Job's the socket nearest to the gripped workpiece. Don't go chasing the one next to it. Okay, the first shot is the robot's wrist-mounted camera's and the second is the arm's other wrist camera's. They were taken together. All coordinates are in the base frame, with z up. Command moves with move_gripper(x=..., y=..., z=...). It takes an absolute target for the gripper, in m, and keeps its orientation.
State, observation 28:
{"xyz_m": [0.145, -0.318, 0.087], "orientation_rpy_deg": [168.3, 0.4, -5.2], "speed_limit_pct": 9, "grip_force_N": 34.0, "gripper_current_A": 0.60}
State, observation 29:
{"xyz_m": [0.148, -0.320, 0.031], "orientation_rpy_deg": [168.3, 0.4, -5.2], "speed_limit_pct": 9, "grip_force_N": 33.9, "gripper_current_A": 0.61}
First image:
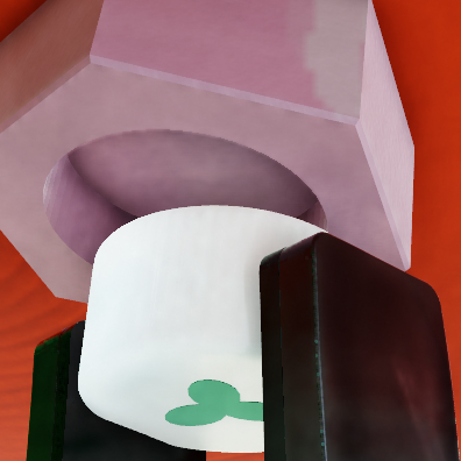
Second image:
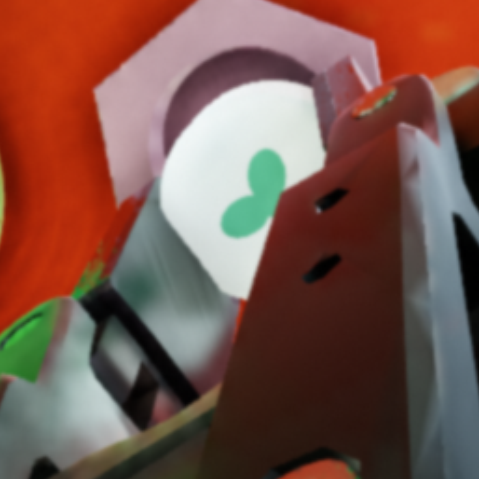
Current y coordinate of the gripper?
-0.320

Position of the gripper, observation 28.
[0.145, -0.318, 0.087]
